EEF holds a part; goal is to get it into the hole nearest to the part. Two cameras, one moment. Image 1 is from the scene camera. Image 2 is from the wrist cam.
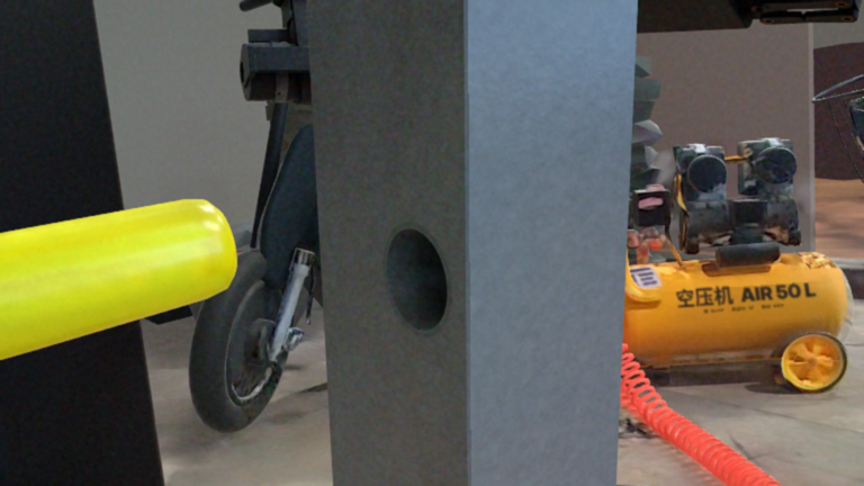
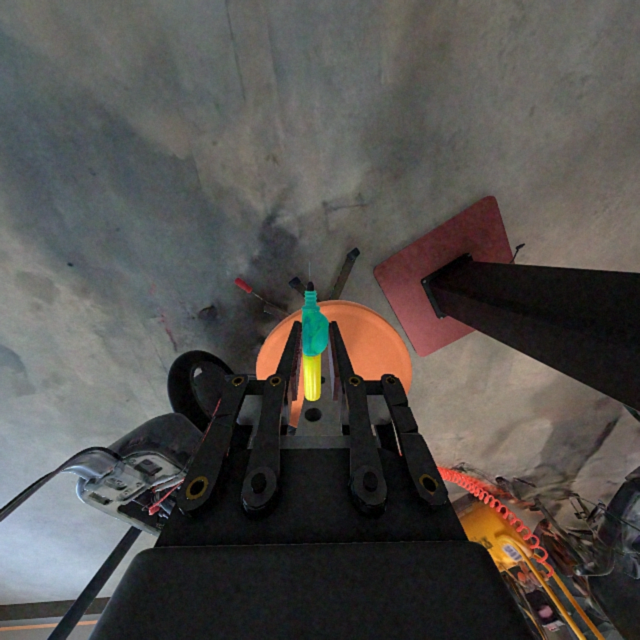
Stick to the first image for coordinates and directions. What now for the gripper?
Swing the part's back end 4° up in the image, pivoting on its leading end. Shift the part 12.5 mm down in the image and 1.5 mm farther from the camera. Then guide it straight in.
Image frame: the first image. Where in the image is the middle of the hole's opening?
(415, 279)
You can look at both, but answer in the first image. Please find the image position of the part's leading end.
(226, 241)
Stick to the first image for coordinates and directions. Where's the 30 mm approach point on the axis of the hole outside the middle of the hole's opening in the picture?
(264, 314)
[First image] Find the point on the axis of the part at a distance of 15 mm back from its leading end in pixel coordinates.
(128, 265)
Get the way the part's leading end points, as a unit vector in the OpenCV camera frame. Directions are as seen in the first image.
[0.80, -0.23, 0.56]
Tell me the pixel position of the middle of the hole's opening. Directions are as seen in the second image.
(313, 414)
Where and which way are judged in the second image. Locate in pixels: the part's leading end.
(312, 397)
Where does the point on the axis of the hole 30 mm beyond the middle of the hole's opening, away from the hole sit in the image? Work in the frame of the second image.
(312, 392)
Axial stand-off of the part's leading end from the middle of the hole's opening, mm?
34.6 mm
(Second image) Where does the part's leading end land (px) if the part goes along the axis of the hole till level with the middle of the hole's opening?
(313, 424)
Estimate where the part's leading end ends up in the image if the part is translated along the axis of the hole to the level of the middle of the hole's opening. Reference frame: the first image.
(406, 212)
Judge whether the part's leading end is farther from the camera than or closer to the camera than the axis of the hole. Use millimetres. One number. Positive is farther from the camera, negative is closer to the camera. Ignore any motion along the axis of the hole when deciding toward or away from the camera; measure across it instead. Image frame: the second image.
-12.6
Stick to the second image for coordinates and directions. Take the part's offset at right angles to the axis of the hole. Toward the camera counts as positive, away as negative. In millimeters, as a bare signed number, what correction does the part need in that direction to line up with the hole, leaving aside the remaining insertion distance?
-12.6
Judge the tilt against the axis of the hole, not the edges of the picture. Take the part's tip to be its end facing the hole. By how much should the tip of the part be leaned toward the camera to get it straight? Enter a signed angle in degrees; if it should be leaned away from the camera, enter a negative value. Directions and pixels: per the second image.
-4°
